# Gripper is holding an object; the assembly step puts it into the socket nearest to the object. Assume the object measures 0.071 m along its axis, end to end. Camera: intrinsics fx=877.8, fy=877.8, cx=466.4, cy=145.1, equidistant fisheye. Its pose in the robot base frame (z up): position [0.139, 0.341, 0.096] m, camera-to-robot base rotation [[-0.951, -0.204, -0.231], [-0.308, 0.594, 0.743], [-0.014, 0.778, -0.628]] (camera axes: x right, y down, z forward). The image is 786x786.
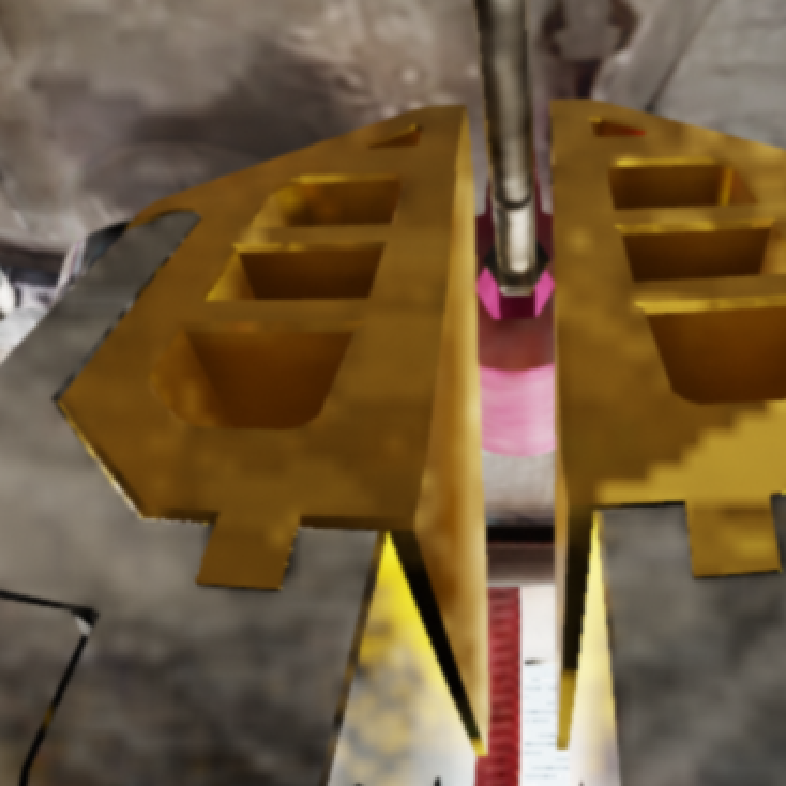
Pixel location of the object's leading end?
(517,274)
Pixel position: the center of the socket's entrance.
(514,285)
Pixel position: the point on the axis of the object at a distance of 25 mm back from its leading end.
(511,176)
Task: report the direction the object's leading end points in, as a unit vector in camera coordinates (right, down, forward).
[0.08, 0.56, 0.83]
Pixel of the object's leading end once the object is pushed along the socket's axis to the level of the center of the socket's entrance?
(517,284)
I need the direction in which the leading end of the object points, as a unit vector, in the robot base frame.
[-0.38, 0.92, -0.09]
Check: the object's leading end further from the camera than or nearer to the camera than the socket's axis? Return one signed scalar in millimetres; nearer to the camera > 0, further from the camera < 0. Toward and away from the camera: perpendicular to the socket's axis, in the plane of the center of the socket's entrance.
-0.2
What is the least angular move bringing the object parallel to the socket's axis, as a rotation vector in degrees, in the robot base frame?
[5, 2, 0]
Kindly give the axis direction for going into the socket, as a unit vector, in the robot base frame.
[-0.38, 0.93, 0.00]
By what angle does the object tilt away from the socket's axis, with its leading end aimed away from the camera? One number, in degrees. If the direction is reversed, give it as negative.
5
